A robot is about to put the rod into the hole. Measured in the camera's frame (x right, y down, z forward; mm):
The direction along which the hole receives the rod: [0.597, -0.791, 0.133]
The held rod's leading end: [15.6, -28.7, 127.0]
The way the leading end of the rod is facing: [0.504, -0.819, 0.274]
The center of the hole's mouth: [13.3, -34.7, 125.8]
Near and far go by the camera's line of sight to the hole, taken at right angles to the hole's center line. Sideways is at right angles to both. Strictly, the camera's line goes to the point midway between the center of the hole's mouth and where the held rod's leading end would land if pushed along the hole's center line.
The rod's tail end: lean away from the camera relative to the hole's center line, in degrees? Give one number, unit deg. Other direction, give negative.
-9
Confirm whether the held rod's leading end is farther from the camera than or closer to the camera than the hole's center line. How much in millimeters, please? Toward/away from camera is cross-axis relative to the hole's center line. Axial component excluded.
Farther, 1.3 mm
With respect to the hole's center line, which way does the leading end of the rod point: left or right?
Left
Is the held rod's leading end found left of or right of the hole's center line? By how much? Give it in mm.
Right, 5.5 mm
